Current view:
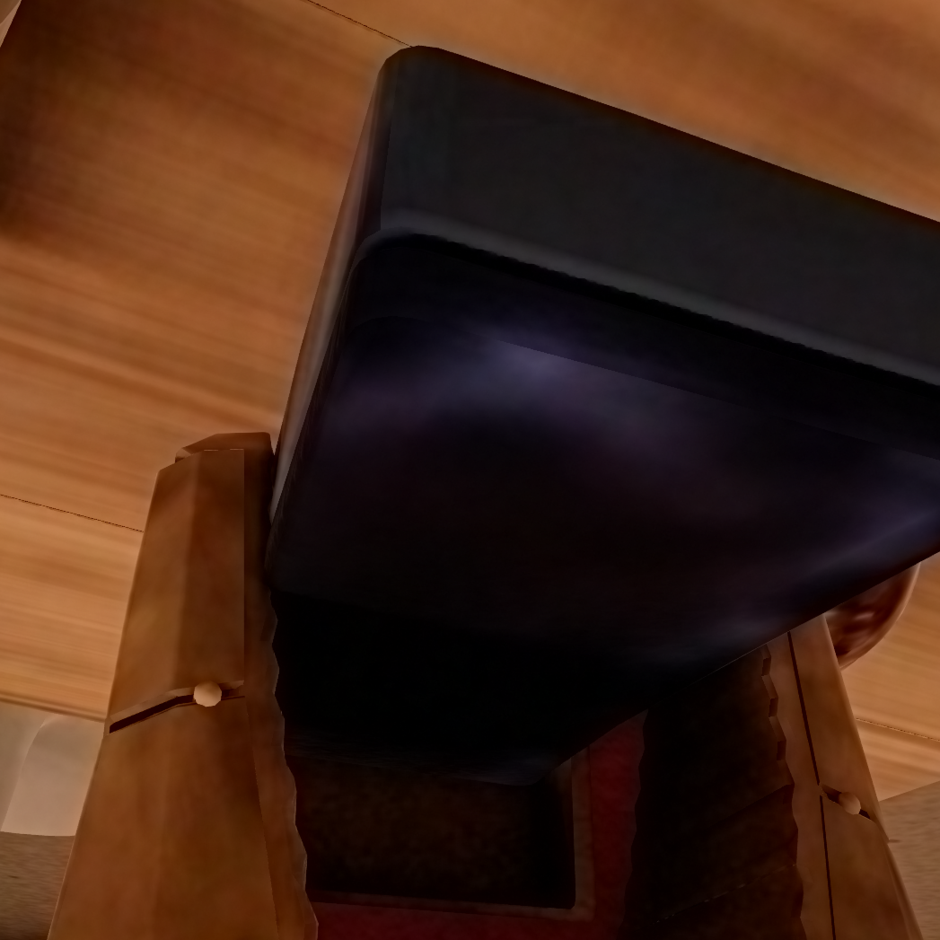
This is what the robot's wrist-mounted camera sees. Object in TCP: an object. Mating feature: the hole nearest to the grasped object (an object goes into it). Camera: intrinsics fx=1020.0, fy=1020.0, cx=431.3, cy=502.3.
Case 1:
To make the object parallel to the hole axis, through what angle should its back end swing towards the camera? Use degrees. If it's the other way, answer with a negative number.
-3

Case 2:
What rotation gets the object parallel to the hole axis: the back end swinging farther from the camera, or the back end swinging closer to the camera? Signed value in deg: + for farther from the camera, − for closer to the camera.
3

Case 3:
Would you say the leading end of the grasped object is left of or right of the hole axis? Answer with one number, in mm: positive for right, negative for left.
-10.7

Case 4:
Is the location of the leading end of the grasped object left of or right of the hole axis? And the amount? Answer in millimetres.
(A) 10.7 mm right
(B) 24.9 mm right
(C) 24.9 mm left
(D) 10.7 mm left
D

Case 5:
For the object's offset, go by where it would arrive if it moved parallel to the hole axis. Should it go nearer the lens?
Yes
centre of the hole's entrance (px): (407, 800)
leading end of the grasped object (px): (385, 690)
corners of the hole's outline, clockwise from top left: (249, 698), (569, 729), (576, 909), (222, 882)
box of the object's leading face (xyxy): [221, 593, 528, 788]
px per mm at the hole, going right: 5.4
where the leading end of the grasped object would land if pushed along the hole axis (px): (380, 705)
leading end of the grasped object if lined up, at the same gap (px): (413, 788)
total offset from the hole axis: 19.0 mm
